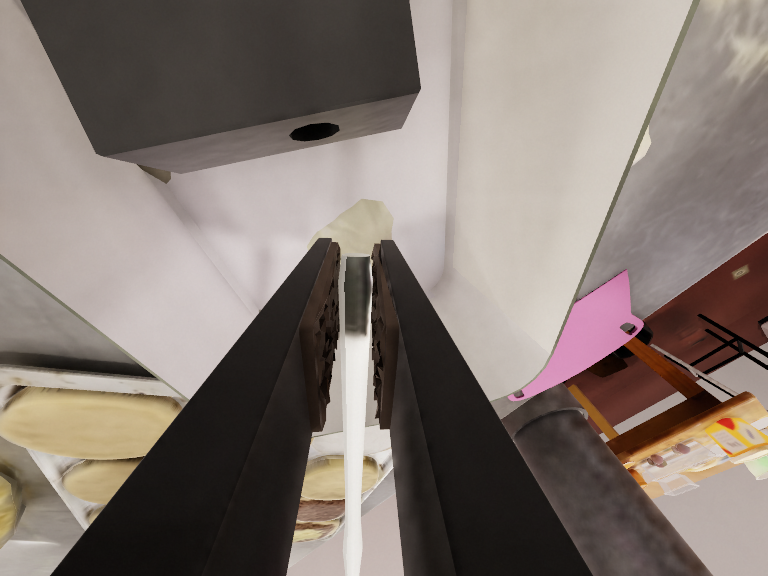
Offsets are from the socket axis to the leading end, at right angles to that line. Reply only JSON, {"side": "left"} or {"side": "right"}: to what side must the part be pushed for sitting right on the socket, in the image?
{"side": "left"}
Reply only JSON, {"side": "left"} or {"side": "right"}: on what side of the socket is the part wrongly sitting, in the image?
{"side": "right"}
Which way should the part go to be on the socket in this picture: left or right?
left
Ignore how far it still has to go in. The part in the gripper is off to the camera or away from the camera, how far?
Away from the camera, 1.7 mm.
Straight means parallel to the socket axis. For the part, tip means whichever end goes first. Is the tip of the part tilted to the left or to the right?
The tip is tilted to the right.
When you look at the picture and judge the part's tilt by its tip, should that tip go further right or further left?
The tip should go further left.
